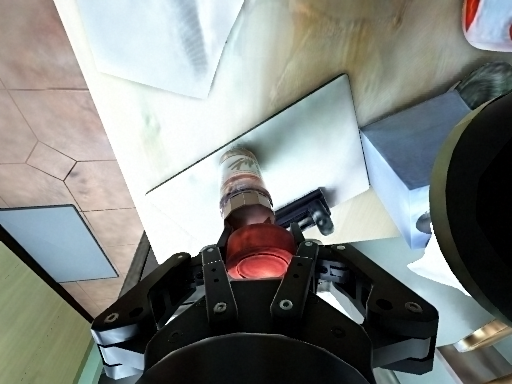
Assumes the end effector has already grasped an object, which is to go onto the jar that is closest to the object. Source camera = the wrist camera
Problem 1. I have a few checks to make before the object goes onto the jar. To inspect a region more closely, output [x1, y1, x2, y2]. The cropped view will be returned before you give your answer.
[200, 180, 320, 300]
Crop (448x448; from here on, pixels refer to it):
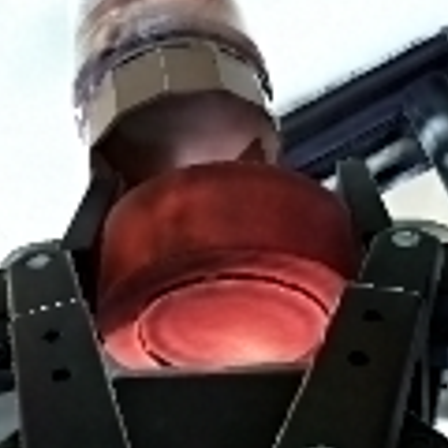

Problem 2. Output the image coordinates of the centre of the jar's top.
(187, 165)

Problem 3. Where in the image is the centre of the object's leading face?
(228, 245)

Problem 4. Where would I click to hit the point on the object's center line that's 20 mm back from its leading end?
(231, 331)

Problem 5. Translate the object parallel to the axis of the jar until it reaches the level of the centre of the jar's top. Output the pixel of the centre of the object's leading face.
(210, 168)

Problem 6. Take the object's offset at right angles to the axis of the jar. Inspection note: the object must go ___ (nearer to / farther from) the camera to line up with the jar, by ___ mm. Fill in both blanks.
Nearer to, 3 mm

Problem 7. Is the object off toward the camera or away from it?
away

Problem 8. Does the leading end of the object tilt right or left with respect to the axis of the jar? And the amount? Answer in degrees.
Right, 9.8°

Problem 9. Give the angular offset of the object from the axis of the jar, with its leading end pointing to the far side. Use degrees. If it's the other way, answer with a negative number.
-1.9
